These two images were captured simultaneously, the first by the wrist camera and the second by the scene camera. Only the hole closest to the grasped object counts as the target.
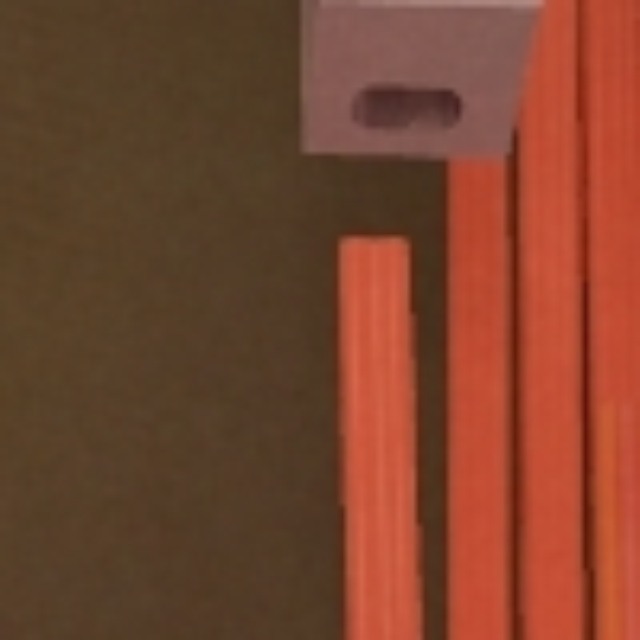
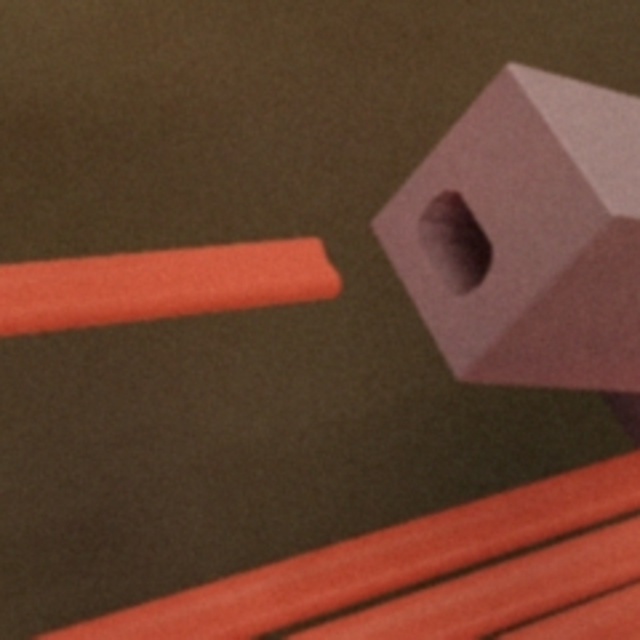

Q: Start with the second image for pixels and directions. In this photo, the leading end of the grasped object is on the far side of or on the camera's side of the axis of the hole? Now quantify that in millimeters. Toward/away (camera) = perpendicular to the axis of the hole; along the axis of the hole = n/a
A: 7.5 mm to the far side
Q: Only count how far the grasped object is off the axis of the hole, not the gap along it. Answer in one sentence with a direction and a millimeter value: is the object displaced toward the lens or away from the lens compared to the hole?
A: It is displaced 7.5 mm away from the lens.
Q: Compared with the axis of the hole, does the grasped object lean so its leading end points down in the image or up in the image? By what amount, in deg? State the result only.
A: 11° up
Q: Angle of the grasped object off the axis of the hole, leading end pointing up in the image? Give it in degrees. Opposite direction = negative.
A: 11
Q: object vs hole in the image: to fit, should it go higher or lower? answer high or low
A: high
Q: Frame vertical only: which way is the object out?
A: Toward the bottom
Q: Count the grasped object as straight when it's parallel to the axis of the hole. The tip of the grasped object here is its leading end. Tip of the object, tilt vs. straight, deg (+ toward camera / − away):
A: 8°
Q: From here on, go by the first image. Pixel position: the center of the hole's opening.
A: (406, 109)
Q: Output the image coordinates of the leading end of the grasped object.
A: (373, 243)
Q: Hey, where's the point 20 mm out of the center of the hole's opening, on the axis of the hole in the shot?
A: (412, 289)
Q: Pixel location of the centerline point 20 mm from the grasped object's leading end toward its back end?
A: (379, 447)
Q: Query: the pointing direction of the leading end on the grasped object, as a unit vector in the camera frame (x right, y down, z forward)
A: [-0.02, -0.96, 0.26]
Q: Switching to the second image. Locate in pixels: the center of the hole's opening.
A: (454, 242)
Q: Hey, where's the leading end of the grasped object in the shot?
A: (324, 267)
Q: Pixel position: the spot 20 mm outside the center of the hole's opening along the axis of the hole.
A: (303, 219)
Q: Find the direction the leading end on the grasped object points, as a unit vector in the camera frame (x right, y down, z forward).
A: [0.83, 0.02, 0.56]
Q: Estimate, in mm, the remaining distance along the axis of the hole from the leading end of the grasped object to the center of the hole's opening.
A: 9.8 mm
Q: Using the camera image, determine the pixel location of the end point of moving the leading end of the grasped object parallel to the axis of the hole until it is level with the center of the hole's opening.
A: (394, 275)
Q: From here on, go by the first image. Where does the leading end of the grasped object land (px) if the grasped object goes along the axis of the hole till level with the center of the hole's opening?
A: (371, 158)
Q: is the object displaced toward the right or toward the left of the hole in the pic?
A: toward the left
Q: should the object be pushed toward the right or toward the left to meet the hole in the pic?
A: toward the right
